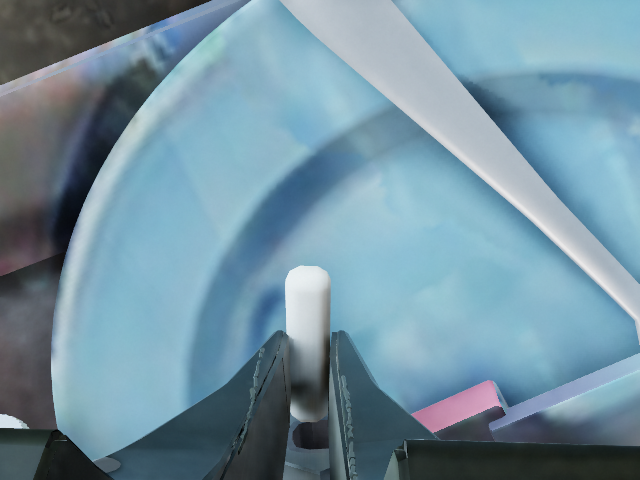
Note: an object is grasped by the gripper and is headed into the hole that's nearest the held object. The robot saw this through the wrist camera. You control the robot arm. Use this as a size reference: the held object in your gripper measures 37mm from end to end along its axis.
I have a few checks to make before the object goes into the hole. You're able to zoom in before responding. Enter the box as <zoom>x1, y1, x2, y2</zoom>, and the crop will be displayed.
<zoom>180, 260, 400, 480</zoom>
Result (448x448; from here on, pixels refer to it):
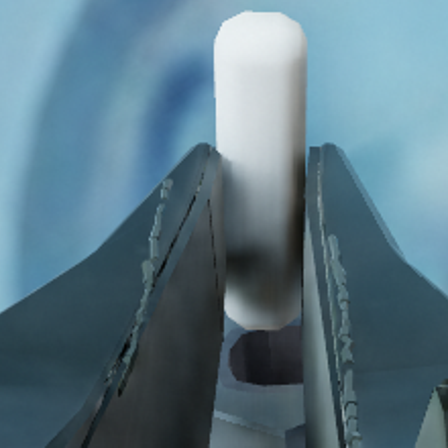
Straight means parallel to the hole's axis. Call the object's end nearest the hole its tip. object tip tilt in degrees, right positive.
-4
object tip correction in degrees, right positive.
4
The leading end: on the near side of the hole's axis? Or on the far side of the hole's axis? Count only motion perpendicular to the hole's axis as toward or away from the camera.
Far side
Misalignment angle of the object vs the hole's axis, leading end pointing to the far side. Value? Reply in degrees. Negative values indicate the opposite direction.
+15
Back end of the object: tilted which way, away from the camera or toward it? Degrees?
Toward the camera, 15°
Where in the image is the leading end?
[263, 315]
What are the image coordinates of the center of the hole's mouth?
[288, 354]
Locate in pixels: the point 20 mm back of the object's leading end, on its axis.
[262, 166]
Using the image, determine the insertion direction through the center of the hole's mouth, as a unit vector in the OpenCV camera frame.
[0.09, 0.95, 0.30]
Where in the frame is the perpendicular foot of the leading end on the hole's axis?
[286, 331]
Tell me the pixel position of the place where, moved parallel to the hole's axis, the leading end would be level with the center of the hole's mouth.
[265, 338]
